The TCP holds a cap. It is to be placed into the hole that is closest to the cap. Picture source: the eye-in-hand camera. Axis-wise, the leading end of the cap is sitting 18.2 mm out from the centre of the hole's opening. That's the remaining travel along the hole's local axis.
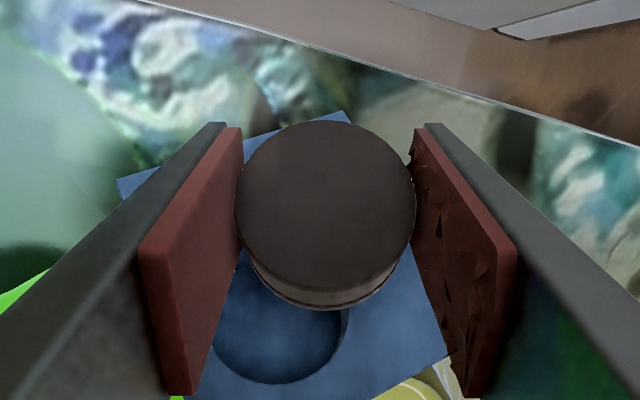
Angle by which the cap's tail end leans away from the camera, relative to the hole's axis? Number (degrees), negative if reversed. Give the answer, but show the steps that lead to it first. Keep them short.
If it were straight, the cap would be seen about 27° from end-on
It's seen about 18° from end-on
Its tail end leans 27 - 18 = 9° closer to the camera, so its leading end points farther from the camera
So: -9
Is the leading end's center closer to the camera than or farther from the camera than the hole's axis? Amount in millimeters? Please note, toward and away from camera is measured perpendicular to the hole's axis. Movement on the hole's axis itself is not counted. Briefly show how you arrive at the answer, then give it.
Leading end at (324, 231), hole at (277, 306)
Gap along the axis ≈ 18.2 mm
Pushed straight in, it lands at (315, 262)
Its miss has a component of 50.2 px farther from the camera
Scale that way ≈ 3.95 px/mm
Offset = 50.2 / 3.95 = 12.7 mm
So: 12.7 mm farther
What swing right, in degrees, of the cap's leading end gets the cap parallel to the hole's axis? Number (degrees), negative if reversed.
-5
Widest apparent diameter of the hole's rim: 147 px
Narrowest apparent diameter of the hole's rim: 143 px
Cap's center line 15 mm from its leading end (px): (324, 206)
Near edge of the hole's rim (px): (259, 383)
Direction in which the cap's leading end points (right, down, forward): [0.00, 0.38, 0.93]
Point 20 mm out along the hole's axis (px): (280, 277)
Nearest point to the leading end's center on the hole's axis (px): (280, 280)
